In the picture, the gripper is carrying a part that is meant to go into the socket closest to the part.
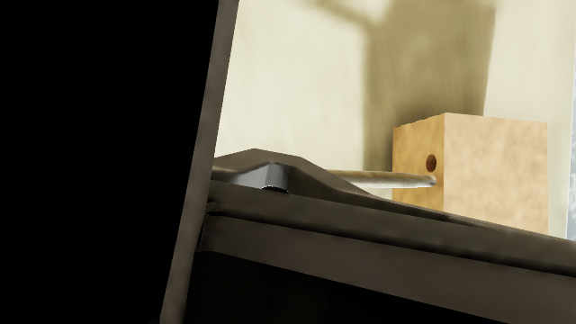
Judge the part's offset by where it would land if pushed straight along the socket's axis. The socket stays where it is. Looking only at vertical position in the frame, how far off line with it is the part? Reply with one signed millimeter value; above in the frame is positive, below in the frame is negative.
-5.4 mm
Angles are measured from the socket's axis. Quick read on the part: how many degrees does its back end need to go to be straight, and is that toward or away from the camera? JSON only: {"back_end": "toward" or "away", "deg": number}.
{"back_end": "away", "deg": 10}
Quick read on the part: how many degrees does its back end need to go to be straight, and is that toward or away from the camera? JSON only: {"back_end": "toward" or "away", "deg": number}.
{"back_end": "away", "deg": 10}
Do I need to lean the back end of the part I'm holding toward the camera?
No.
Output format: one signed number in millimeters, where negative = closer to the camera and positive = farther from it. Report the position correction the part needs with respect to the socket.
2.6
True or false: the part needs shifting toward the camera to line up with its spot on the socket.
False
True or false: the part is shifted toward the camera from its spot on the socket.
True
